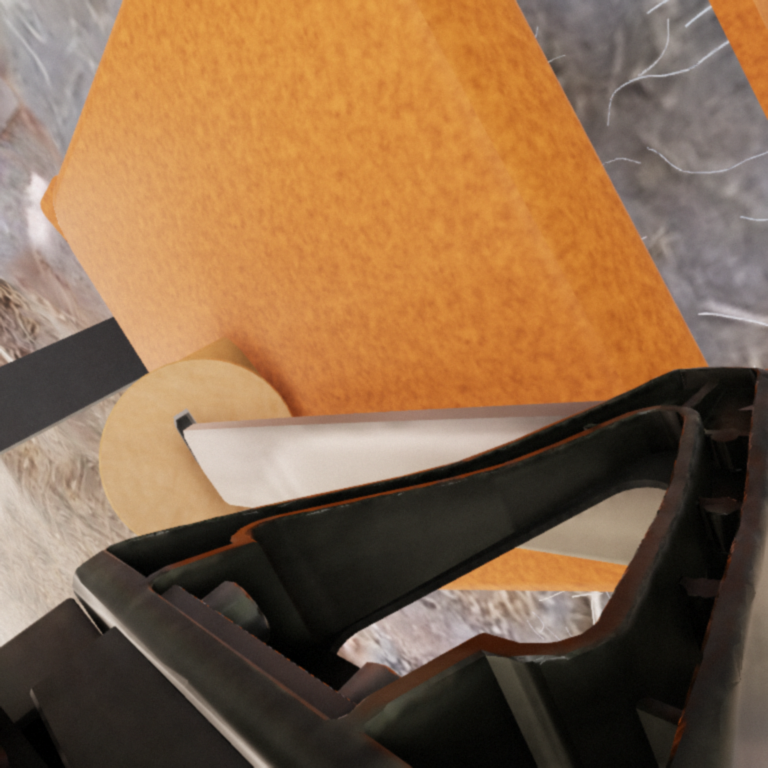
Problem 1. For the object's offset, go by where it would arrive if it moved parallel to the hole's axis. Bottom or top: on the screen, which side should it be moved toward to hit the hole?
top

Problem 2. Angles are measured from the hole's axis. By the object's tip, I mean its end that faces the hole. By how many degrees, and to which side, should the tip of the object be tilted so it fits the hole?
19° to the right

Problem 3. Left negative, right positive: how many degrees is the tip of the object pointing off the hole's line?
-19°
